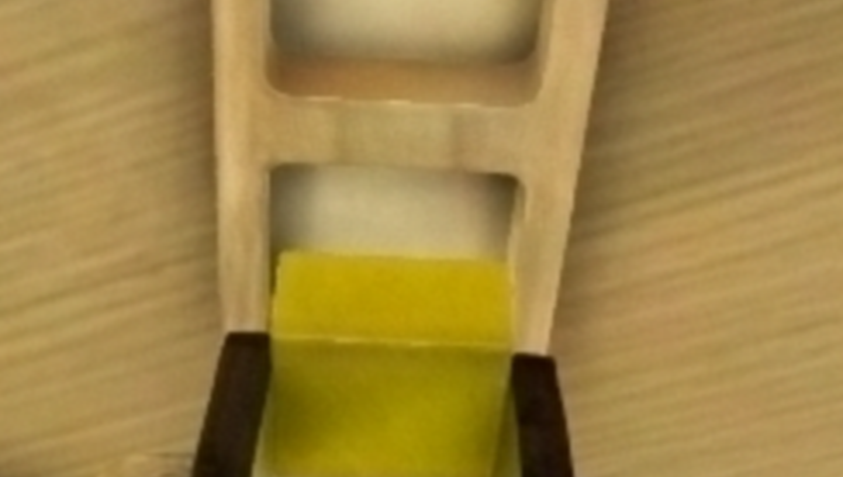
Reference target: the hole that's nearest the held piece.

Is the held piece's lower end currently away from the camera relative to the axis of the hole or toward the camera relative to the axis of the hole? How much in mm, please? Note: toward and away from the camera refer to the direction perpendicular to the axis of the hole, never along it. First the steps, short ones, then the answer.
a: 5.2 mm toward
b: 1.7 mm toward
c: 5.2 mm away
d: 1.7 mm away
Leading end at (390, 328), hole at (389, 269)
Gap along the axis ≈ 19.5 mm
Pushed straight in, it lands at (390, 243)
Its miss has a component of 25.8 px toward the camera
Scale that way ≈ 4.94 px/mm
Offset = 25.8 / 4.94 = 5.2 mm
Answer: a

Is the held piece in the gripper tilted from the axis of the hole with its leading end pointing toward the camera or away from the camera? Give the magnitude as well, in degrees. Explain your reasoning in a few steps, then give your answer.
If it were straight, the held piece would be seen about 43° from end-on
It's seen about 48° from end-on
Its rear end leans 48 - 43 = 5° away from the camera, so its leading end points toward the camera
Answer: Toward, 5°

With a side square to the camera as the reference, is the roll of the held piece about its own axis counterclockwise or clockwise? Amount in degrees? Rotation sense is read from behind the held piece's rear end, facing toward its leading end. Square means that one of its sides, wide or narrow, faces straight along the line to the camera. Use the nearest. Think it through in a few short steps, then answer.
Across its leading end, its midline runs from (280, 323) to (500, 334)
Square to the camera, that would run from (280, 324) to (500, 333)
So it's rolled about 1° clockwise
Answer: Clockwise, 1°

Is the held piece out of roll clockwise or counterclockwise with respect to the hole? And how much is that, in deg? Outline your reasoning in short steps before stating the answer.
Across its leading end, its midline runs from (280, 323) to (500, 334)
Matched to the hole, that would run from (280, 322) to (500, 335)
So it's rolled about 1° counterclockwise
Answer: Counterclockwise, 1°
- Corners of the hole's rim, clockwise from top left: (264, 162), (530, 175), (501, 365), (262, 354)
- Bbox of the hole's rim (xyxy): [262, 162, 530, 365]
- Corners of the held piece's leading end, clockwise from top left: (279, 247), (511, 258), (490, 402), (281, 392)
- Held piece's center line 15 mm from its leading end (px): (387, 409)
